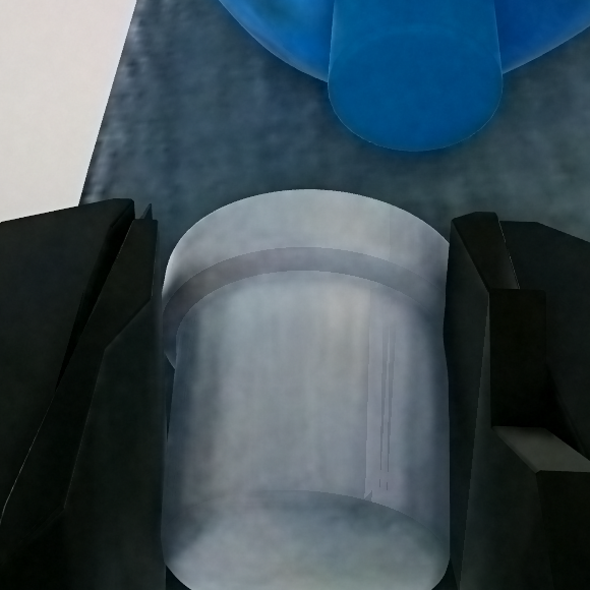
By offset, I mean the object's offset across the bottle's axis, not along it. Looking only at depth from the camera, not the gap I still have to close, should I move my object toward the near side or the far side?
Toward the near side.
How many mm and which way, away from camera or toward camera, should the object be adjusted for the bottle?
9.4 mm toward the camera.
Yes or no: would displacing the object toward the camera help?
Yes
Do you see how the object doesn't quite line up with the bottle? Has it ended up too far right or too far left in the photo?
It's ended up too far left.
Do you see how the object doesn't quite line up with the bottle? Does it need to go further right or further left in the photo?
It needs to go further right.
